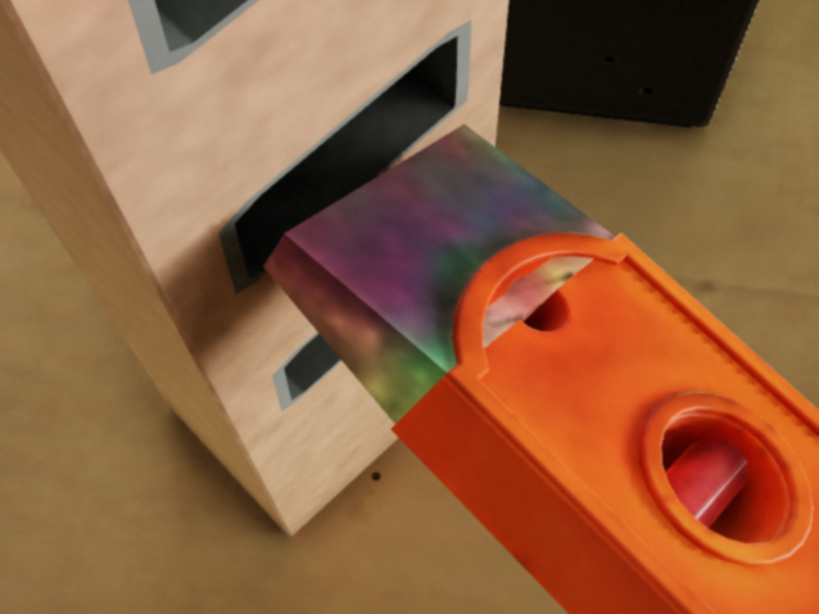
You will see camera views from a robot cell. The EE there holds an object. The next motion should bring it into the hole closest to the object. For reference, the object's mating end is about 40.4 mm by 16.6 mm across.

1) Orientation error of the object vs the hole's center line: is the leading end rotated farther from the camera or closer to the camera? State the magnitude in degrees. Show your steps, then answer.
If it were straight, the object would be seen about 67° from end-on
It's seen about 72° from end-on
Its back end leans 72 - 67 = 5° farther from the camera, so its leading end points closer to the camera
Answer: closer, 5°
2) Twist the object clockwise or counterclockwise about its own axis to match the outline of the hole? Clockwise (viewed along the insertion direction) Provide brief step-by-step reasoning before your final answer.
Across its leading end, its midline runs from [266, 243] to [449, 138]
Matched to the hole, that would run from [261, 275] to [463, 103]
So it's rolled about 25° clockwise
Answer: counterclockwise
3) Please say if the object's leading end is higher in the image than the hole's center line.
no
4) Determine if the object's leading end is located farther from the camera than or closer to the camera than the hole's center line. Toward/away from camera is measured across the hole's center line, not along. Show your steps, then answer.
Leading end at [364, 187], hole at [351, 159]
Gap along the axis ≈ 5.5 mm
Pushed straight in, it lands at [338, 163]
Its miss has a component of 6.7 px closer to the camera
Scale that way ≈ 2.84 px/mm
Offset = 6.7 / 2.84 = 2.4 mm
Answer: closer
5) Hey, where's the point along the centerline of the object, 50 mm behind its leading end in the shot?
[621, 435]
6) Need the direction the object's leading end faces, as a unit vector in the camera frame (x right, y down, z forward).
[-0.67, -0.69, 0.26]
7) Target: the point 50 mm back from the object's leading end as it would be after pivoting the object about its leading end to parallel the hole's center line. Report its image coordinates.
[627, 426]
